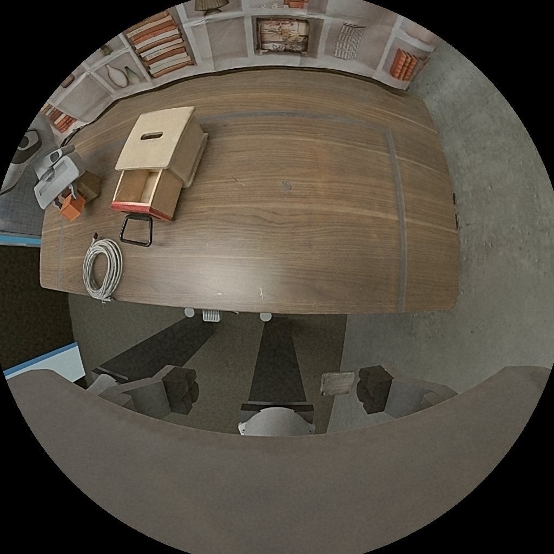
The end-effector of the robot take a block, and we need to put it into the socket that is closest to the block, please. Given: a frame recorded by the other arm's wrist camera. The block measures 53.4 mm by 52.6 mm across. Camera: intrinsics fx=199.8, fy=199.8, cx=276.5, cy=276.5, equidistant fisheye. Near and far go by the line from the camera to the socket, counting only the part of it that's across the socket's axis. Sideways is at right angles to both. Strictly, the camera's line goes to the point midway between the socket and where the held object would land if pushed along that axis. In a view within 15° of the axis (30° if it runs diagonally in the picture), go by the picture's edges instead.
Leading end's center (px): (75, 199)
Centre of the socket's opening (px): (76, 196)
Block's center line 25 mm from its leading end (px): (72, 205)
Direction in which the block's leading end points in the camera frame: [-0.31, -0.89, 0.34]
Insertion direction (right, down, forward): [-0.19, -0.95, 0.25]
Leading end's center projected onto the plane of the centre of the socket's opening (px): (76, 196)
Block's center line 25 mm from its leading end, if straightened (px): (72, 206)
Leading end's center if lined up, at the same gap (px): (75, 199)

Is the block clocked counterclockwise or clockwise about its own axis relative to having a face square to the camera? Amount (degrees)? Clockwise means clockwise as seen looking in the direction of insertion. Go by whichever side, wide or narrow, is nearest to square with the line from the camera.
Clockwise, 23°

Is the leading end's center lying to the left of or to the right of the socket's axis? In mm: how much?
Hard to tell from this view: probably between 6 mm left and 9 mm right. I'd look again from closer, or from another side.

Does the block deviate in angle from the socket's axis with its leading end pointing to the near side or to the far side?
Far side

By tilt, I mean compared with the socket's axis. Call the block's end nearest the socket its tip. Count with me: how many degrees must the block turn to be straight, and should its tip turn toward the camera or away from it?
9 degrees, toward the camera.
